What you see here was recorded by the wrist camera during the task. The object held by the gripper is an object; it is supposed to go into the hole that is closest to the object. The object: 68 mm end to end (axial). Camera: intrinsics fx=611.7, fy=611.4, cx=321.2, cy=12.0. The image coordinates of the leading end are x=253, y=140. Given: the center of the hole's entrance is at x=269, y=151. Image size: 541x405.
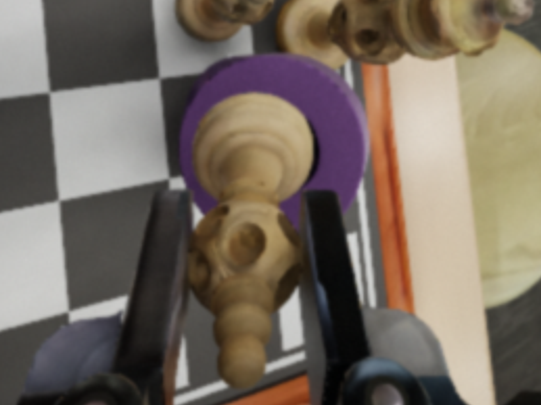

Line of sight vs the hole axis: 17°
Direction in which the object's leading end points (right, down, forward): [-0.07, -0.31, 0.95]
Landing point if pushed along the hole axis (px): x=283, y=119
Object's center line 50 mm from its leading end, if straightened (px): x=180, y=194
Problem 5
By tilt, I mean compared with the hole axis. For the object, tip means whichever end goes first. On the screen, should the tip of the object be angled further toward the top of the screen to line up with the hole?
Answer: No
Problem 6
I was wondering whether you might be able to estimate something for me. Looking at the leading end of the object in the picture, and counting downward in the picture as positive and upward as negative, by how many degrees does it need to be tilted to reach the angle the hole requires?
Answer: +20°
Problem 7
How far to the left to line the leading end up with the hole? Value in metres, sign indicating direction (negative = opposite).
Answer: 0.0045
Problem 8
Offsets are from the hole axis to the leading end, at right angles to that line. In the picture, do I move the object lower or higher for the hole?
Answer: Move it lower in the picture.
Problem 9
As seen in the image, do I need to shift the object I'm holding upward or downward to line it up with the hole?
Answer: downward
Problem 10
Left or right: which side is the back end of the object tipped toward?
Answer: Right
